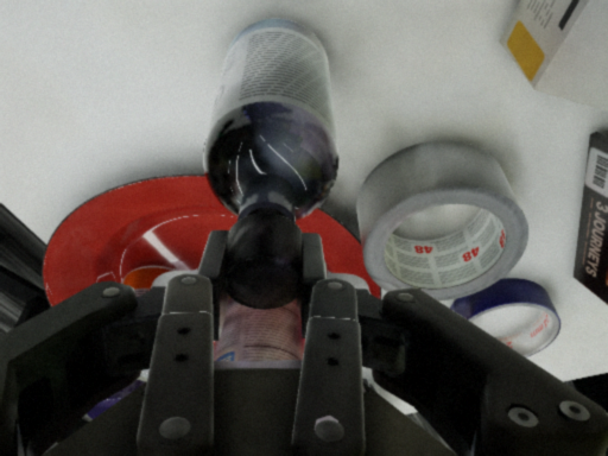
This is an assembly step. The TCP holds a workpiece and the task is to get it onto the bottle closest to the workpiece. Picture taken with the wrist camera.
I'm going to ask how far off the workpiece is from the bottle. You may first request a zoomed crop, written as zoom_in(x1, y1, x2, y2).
zoom_in(180, 120, 380, 320)
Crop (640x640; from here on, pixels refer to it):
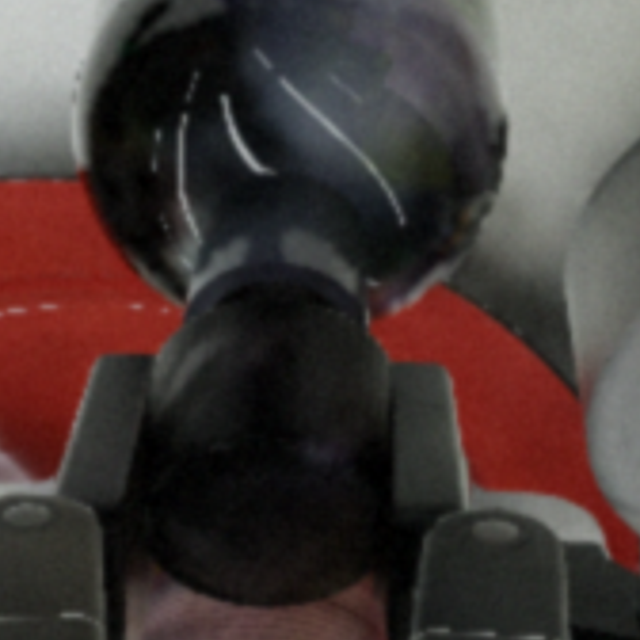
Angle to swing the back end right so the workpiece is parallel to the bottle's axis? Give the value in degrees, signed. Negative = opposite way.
-1.2
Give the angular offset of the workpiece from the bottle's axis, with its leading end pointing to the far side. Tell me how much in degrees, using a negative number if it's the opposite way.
+1.1
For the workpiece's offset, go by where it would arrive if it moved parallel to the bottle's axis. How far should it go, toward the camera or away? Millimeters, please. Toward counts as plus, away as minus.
-6 mm
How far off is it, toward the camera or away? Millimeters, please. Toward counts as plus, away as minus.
+6 mm
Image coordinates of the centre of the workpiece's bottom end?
x=274, y=388
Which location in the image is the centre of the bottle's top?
x=276, y=333
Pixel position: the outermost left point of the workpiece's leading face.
x=149, y=382
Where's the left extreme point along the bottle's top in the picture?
x=182, y=327
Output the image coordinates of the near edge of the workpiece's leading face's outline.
x=280, y=293
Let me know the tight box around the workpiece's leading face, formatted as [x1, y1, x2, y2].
[149, 295, 396, 473]
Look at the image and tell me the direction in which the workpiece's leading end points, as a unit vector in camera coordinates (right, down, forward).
[-0.03, -0.66, 0.75]
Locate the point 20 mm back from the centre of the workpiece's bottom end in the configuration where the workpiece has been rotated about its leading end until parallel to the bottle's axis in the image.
x=264, y=527
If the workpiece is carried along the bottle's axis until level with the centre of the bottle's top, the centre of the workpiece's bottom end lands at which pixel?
x=280, y=294
